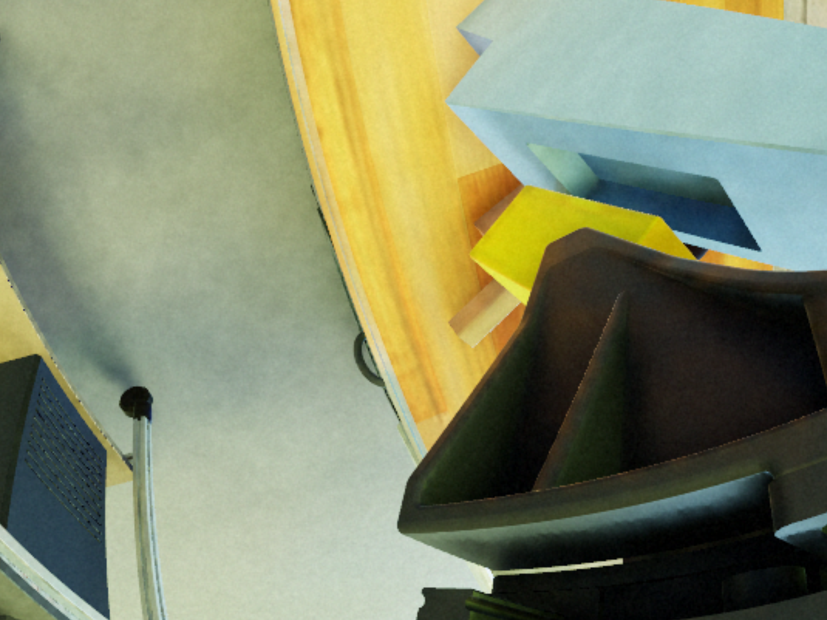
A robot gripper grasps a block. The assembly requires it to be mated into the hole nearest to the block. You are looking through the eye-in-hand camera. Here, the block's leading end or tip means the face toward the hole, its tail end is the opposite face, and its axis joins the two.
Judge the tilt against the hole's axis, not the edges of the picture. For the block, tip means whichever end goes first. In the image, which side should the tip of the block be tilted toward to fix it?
Left

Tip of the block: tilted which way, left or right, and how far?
5° to the right

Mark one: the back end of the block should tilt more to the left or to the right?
right

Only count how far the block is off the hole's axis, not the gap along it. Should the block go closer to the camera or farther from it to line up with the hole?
Closer
